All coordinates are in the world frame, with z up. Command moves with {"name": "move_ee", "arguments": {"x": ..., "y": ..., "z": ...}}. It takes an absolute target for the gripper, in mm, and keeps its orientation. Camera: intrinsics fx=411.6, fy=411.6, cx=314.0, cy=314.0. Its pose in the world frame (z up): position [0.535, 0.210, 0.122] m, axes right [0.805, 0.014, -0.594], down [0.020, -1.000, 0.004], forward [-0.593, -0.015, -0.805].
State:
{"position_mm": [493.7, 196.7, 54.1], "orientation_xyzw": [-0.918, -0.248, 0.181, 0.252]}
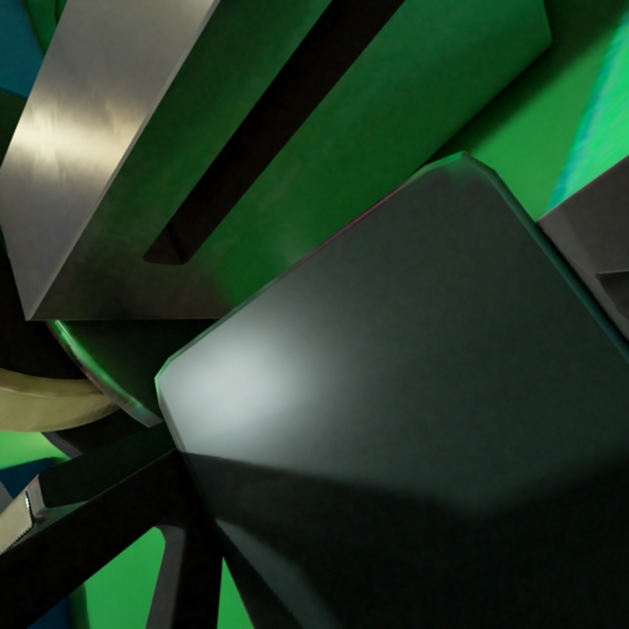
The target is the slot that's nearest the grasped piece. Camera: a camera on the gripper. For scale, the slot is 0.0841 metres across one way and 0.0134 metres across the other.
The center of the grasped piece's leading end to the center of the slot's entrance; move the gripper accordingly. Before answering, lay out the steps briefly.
Now at [493.7, 196.7, 54.1]
Move by [-9.8, 28.6, -1.1]
x: 493.7 - 9.8 = 483.9
y: 196.7 + 28.6 = 225.3
z: 54.1 - 1.1 = 53.0
Answer: {"name": "move_ee", "arguments": {"x": 483.9, "y": 225.3, "z": 53.0}}
